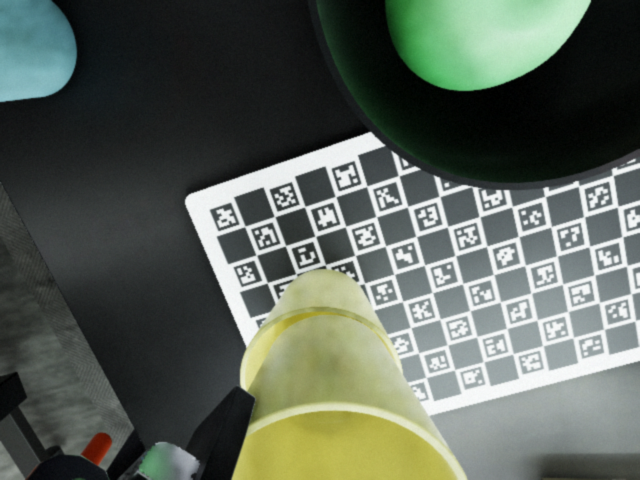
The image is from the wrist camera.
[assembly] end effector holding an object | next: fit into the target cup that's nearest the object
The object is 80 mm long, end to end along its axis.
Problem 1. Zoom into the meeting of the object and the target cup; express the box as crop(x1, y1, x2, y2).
crop(180, 160, 500, 480)
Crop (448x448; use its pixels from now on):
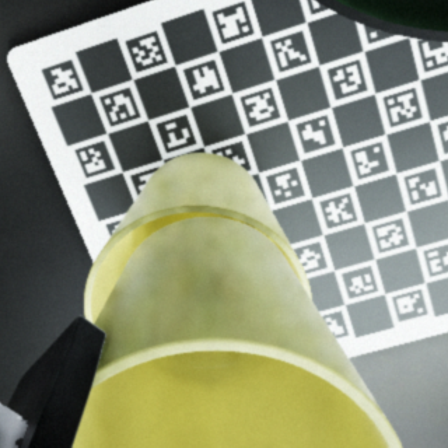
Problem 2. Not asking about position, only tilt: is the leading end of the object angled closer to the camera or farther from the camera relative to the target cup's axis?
Farther
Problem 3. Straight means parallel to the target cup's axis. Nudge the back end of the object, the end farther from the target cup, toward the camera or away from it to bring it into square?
Away from it
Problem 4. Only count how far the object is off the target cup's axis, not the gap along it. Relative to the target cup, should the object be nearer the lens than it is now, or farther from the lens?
Farther
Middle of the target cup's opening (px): (197, 310)
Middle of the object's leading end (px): (207, 296)
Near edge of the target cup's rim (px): (200, 212)
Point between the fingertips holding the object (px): (214, 427)
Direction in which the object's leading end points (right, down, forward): [0.00, -0.23, 0.97]
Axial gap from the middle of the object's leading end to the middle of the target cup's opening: 4.8 mm
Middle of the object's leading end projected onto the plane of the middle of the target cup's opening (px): (207, 288)
